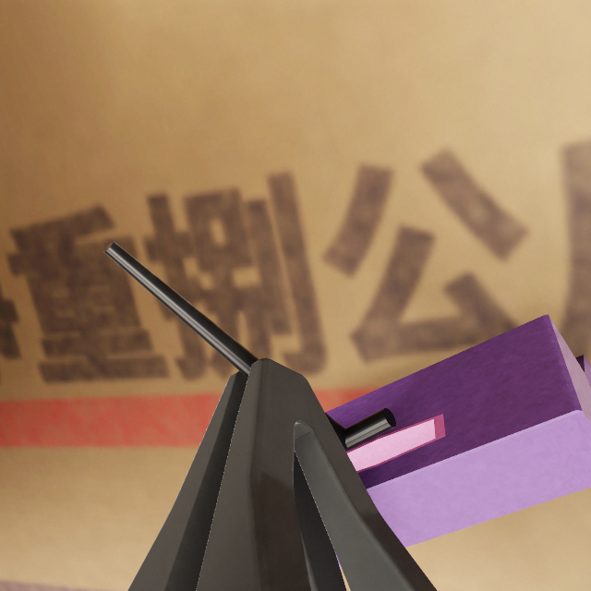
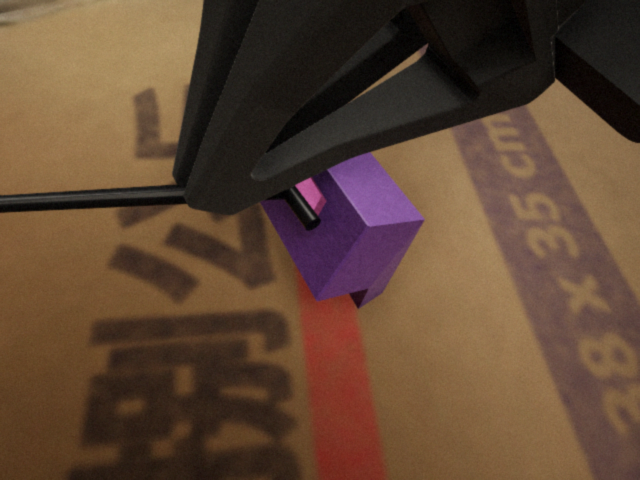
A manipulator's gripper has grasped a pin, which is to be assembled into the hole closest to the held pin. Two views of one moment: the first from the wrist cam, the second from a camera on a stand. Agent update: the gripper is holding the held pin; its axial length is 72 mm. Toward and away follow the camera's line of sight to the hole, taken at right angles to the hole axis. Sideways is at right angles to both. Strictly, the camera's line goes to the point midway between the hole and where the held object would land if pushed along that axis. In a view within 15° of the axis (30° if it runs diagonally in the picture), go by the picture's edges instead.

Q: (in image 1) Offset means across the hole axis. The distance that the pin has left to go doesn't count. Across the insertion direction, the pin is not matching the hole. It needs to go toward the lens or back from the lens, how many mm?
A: Toward the lens, 4.7 mm.
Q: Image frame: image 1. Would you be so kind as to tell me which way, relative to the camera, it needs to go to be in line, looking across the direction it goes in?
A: Toward the camera
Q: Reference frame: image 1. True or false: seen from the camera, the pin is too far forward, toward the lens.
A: False
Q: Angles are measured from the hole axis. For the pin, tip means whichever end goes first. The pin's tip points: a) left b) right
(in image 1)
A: b
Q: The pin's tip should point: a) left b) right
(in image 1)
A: a
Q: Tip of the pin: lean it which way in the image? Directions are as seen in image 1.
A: Left
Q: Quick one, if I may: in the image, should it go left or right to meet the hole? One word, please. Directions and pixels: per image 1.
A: right
